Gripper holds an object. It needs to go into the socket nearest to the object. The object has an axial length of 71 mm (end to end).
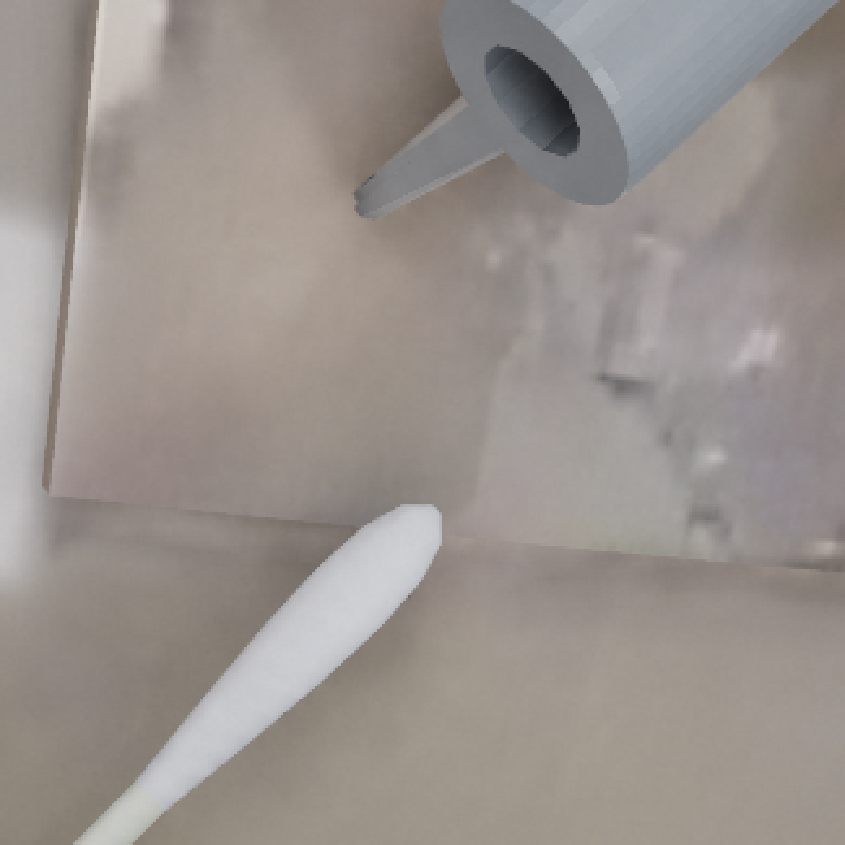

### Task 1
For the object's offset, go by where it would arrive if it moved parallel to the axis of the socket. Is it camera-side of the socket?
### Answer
No.
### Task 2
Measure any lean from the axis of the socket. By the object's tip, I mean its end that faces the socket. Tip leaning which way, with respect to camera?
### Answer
Away from the camera.
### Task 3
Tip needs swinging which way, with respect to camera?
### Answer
Toward the camera.
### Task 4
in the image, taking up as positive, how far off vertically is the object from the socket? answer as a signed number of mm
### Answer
-12 mm
